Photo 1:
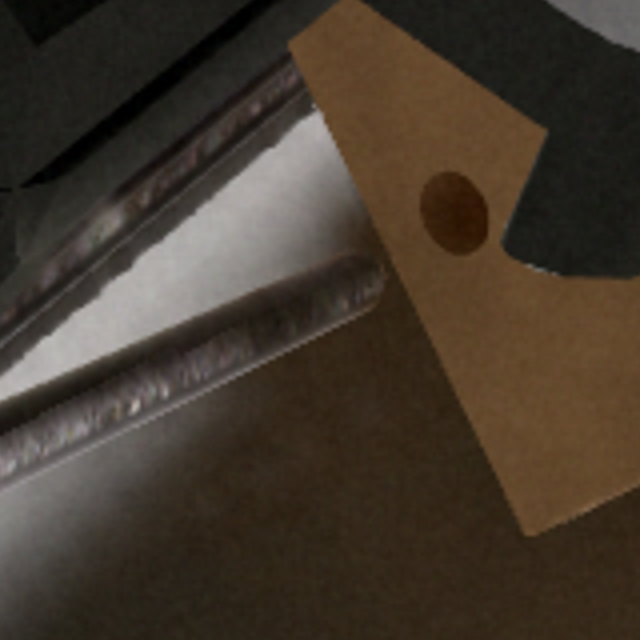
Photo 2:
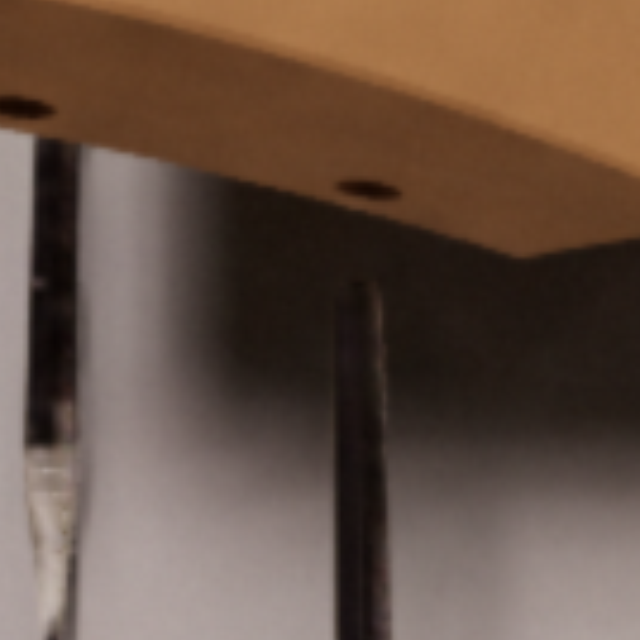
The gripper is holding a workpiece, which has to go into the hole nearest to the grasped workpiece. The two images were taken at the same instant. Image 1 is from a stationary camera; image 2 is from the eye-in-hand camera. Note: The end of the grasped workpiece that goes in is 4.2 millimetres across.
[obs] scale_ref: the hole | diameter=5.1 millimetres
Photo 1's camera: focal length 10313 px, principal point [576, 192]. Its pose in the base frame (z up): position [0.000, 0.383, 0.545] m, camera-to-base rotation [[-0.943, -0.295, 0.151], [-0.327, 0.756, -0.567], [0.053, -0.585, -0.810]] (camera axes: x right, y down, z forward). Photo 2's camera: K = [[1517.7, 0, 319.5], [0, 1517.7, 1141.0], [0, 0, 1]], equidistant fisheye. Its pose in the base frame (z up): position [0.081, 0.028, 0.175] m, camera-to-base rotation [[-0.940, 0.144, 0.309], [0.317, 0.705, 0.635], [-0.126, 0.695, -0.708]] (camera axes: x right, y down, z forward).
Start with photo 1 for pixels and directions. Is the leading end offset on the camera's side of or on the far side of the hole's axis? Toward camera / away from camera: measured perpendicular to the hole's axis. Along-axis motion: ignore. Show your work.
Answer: Photo 1: leading end at [366, 276], hole at [454, 213]
Photo 2: leading end at [356, 281], hole at [367, 189]
Let g be the gap along the axis, d the offset away from photo 1's camera, and s the offset downward in photo 1
s ≈ 1.3 mm
In photo 1 it looks 6.2 mm out along the axis: 0.66 g + 0.75 d = 6.2
In photo 2 it looks 7.6 mm out along the axis: 0.96 g + 0.24 d + 0.14 s = 7.6
Solving: g = 7.3 mm, d = 1.9 mm
So: far side
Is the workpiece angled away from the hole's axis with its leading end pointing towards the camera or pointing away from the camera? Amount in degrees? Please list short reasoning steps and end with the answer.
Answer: Leading end at [366, 276]
30 mm back along its center line: [155, 374]
If it were straight, that would be at [39, 420]
The difference has a component of 109.9 px towards the camera
At about 12.88 px/mm, that's 109.9 / 12.88 = 8.5 mm
Its tail end leans asin(8.5 / 30) = 16° that way, so its leading end points away from the camera
So: 16° away
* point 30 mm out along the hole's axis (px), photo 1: [133, 353]
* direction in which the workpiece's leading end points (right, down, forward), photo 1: [0.37, -0.17, 0.91]
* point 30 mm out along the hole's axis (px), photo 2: [311, 553]
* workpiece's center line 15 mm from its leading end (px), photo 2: [360, 452]
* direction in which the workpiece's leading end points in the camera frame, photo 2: [-0.01, -0.99, -0.10]
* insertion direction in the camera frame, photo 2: [0.14, -0.93, -0.34]
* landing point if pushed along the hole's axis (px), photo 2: [369, 197]
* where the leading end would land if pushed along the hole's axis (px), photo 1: [442, 243]
